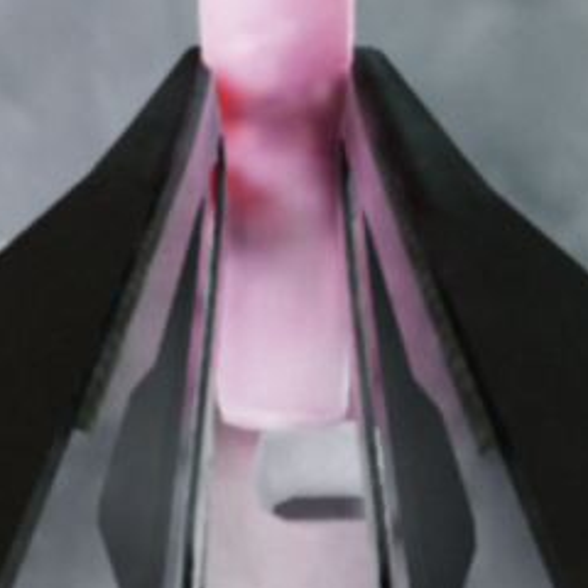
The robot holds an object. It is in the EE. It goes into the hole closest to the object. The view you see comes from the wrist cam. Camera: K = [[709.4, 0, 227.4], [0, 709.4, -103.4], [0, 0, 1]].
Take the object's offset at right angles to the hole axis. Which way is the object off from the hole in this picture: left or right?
left
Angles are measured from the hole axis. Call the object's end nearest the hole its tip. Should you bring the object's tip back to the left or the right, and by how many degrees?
The right, 4.8°
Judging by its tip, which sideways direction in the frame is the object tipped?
Left
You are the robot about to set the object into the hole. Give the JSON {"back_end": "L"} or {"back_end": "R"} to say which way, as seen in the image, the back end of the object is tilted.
{"back_end": "R"}
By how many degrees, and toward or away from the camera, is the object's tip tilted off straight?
13.2 degrees, toward the camera.
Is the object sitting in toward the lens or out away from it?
out
